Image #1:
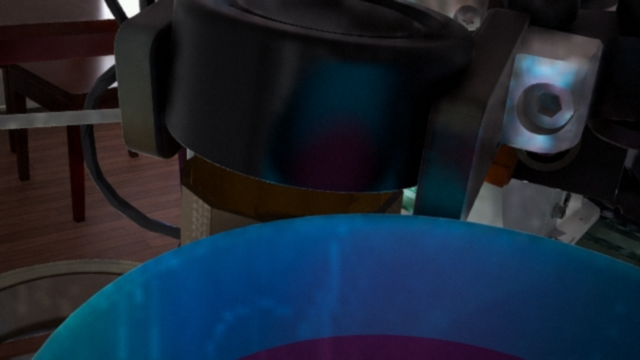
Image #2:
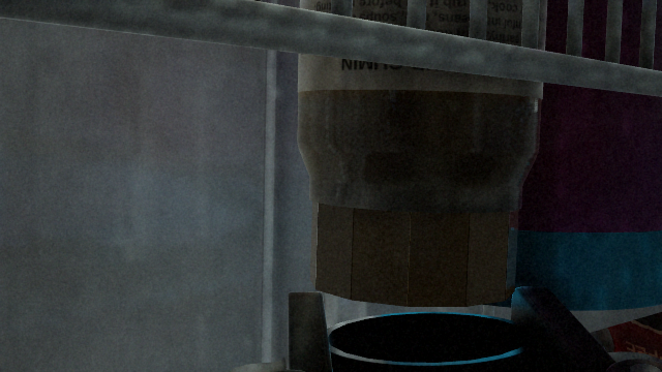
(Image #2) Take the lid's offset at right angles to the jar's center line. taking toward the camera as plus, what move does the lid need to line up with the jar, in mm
+8.5 mm
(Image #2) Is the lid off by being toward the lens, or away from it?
Away from the lens, 8.5 mm.
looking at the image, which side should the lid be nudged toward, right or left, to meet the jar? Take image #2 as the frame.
left
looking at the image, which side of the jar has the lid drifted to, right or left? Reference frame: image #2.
right
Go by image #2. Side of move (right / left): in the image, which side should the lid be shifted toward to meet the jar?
Left
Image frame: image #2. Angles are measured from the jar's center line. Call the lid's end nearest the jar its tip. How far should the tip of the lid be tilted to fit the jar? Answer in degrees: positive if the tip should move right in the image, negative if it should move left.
+4°
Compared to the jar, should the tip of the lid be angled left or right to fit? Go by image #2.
Right.
